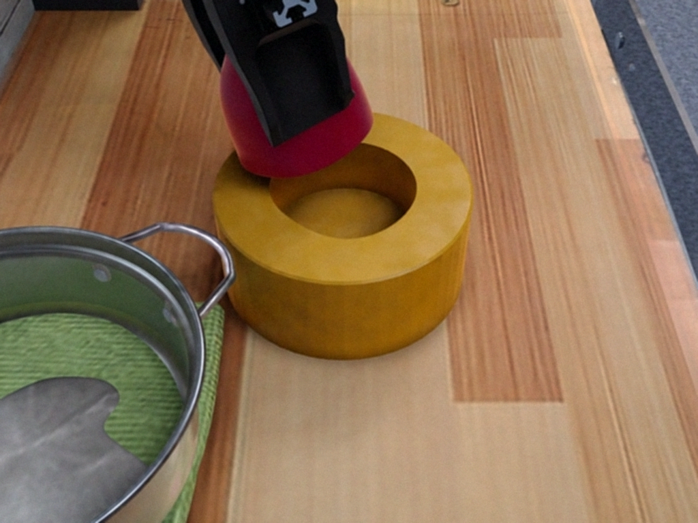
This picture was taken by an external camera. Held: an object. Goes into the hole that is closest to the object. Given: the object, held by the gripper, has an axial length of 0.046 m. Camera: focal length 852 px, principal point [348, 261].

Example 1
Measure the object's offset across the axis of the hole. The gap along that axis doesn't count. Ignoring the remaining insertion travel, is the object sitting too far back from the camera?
Yes.

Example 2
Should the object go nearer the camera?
Yes

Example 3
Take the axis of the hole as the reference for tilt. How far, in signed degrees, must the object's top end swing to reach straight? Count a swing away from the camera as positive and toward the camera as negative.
-11°

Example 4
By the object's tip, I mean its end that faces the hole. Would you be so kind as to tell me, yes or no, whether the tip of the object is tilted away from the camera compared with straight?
No

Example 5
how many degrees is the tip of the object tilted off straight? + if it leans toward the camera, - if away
+11°

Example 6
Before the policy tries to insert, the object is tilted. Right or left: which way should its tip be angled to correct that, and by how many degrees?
Left, 18 degrees

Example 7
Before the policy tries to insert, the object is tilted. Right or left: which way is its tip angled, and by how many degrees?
Right, 18 degrees

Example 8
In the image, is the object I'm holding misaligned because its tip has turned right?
Yes

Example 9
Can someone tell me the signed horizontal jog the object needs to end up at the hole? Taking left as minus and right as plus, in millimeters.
+10 mm
